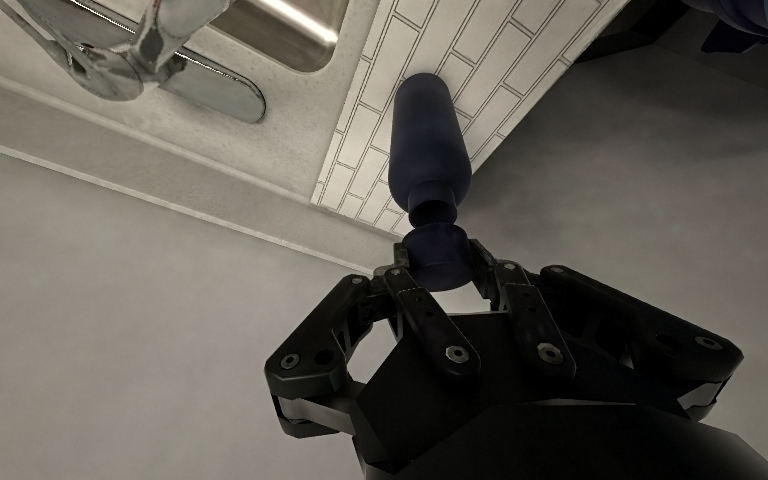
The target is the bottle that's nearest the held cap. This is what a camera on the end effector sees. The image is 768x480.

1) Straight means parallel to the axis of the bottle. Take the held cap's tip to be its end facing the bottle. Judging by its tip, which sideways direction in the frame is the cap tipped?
Left
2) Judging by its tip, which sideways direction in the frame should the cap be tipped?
Right
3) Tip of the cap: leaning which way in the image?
Left
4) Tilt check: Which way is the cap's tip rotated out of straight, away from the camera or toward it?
The tip is rotated 10° toward the camera.
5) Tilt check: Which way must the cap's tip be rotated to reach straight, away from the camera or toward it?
The tip must be rotated 10° away from the camera.
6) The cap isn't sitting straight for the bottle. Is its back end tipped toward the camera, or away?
Away
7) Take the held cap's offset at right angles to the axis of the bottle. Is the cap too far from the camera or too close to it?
Too close to the camera, by 8 mm.
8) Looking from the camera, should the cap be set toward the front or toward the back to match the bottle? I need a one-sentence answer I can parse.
It should be set toward the back.
